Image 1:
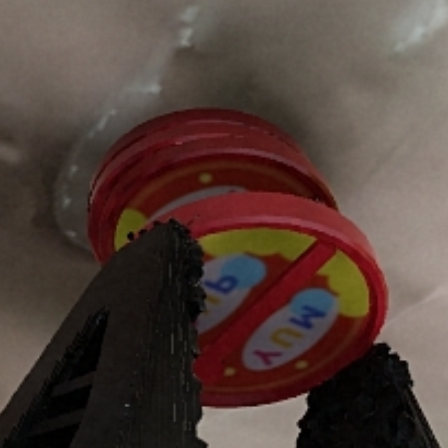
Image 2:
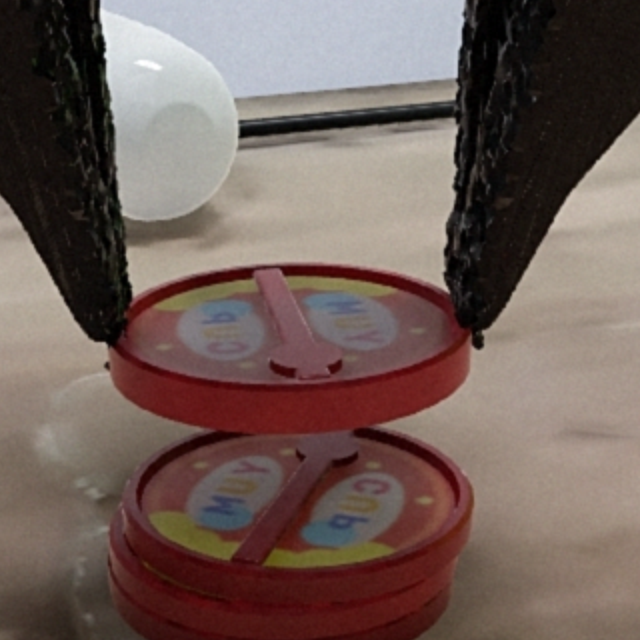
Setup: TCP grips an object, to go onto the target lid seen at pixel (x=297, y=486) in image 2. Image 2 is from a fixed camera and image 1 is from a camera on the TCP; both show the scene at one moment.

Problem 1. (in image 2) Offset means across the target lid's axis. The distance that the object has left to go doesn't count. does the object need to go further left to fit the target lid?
no
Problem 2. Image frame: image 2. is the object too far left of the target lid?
yes
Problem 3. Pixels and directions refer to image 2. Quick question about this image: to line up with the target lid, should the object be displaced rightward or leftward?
It should be displaced rightward.
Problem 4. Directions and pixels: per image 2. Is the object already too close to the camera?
No
